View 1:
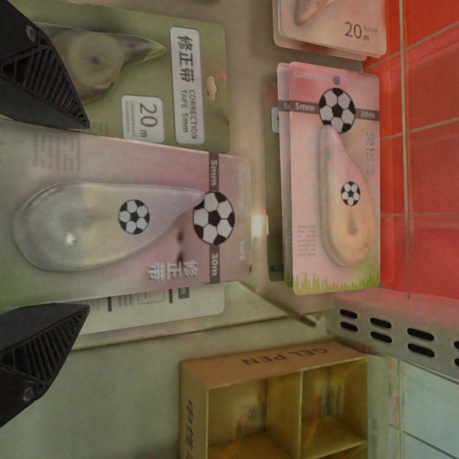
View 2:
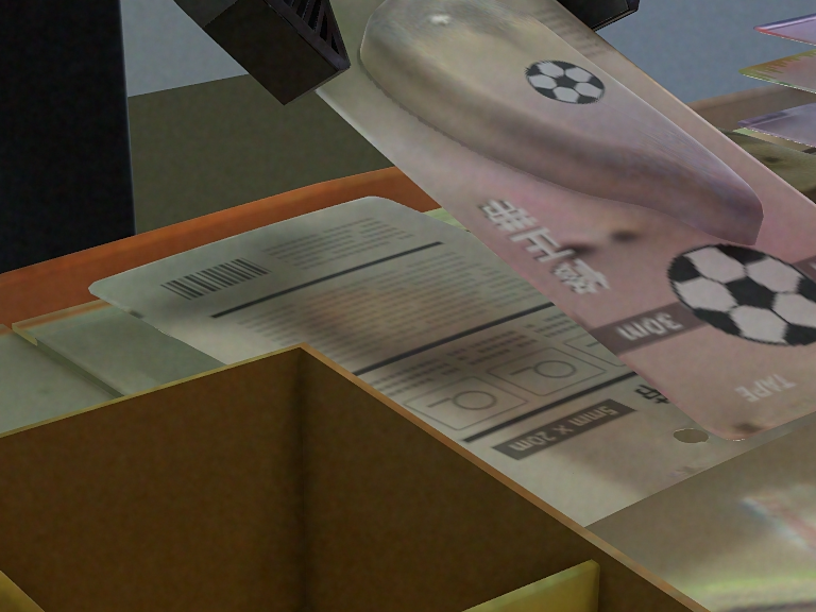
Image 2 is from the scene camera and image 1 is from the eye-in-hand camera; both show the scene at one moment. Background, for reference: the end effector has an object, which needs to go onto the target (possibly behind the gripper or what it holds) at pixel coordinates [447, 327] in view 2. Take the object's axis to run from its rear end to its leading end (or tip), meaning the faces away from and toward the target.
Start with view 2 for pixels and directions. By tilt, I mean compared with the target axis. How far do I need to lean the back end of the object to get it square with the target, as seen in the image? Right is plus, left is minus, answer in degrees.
-11°

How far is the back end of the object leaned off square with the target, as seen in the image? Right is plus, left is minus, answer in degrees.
11°

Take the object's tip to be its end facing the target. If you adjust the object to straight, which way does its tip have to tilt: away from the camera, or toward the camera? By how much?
Toward the camera, 15 degrees

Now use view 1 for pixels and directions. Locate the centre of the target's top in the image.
(97, 255)

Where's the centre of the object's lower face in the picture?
(140, 217)

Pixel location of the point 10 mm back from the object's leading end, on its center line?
(150, 217)

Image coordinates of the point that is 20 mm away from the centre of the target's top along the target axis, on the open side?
(101, 257)

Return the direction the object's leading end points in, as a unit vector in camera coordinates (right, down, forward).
[-0.67, -0.02, 0.74]

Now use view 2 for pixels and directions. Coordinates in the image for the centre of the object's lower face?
(582, 164)

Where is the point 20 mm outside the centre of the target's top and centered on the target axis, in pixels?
(449, 242)

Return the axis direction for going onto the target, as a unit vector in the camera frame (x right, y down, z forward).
[0.00, 0.92, 0.38]

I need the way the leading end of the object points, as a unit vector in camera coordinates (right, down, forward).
[-0.18, 0.77, 0.61]

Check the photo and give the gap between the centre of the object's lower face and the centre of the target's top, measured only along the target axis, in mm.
38

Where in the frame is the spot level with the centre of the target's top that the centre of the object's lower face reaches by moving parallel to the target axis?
(575, 328)

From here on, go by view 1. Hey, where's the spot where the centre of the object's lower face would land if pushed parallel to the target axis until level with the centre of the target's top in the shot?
(127, 218)

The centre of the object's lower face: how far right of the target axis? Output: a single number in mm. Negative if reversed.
+18

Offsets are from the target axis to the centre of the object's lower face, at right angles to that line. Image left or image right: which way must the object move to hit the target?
Image left

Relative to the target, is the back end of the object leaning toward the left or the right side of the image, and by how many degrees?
Toward the right side, 19 degrees

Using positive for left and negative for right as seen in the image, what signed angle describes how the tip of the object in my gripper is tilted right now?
19°
